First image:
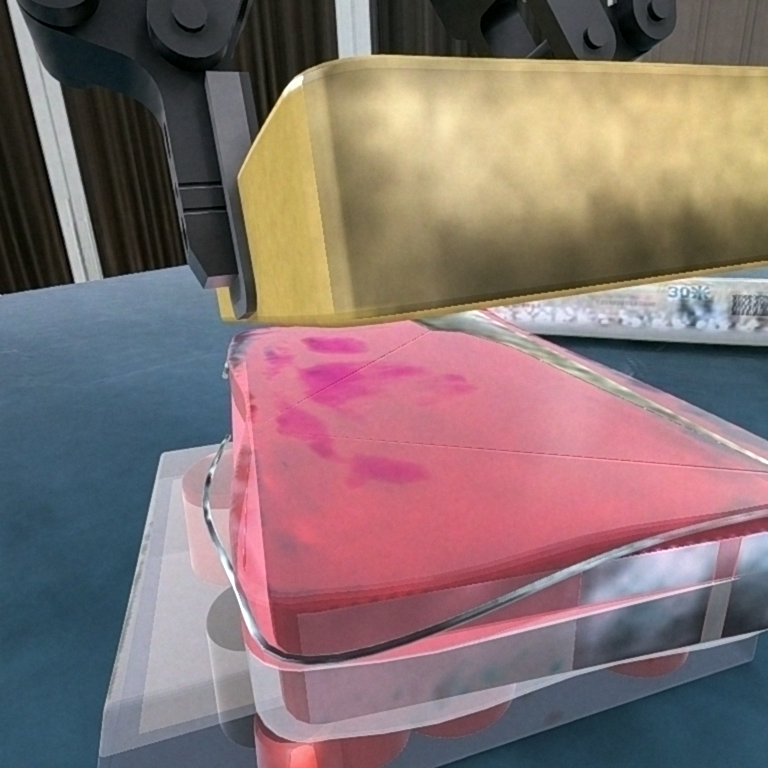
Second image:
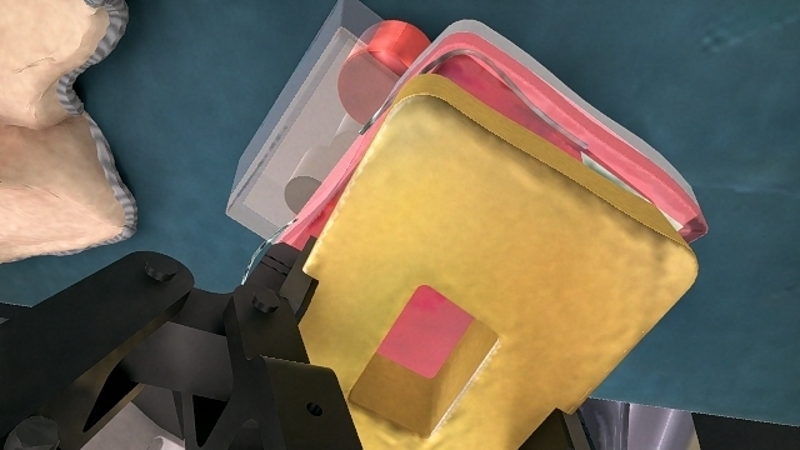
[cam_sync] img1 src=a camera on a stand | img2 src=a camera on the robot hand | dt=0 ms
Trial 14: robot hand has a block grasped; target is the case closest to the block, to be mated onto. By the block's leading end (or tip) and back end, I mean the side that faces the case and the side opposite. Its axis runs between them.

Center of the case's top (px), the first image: (423, 375)
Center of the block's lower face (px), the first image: (421, 301)
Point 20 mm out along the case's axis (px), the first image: (421, 284)
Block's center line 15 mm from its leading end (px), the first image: (412, 228)
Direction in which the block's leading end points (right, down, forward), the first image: [0.12, 0.98, 0.16]
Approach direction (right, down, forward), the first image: [0.04, 0.94, 0.35]
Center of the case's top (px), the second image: (432, 279)
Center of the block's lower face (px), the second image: (426, 315)
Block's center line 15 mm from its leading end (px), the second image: (423, 348)
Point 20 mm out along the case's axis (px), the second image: (421, 326)
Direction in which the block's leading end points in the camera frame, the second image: [0.10, -0.40, 0.91]
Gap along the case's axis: 16.2 mm
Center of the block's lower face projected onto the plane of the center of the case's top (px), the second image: (434, 277)
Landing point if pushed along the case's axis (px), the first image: (422, 374)
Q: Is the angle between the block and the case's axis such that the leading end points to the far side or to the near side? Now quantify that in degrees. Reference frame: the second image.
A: 11° to the far side
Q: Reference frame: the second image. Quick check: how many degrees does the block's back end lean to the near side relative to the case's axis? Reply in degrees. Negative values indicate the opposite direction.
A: 11
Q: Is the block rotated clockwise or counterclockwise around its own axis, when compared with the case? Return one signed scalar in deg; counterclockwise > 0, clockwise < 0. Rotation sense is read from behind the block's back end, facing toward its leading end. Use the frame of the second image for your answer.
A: 8
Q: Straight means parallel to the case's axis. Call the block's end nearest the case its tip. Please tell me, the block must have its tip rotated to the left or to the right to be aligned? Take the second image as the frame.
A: To the right.
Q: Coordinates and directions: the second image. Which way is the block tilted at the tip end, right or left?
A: Left
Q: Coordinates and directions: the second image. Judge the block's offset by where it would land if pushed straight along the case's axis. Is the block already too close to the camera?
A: Yes
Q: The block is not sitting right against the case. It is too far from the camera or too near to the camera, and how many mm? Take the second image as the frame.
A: Too near to the camera, by 0.8 mm.
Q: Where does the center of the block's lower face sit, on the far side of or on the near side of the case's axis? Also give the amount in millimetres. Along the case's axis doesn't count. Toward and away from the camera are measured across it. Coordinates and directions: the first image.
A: 1.0 mm to the far side
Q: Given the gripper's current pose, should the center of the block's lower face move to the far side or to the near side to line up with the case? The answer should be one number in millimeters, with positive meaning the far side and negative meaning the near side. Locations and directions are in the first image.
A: -1.0
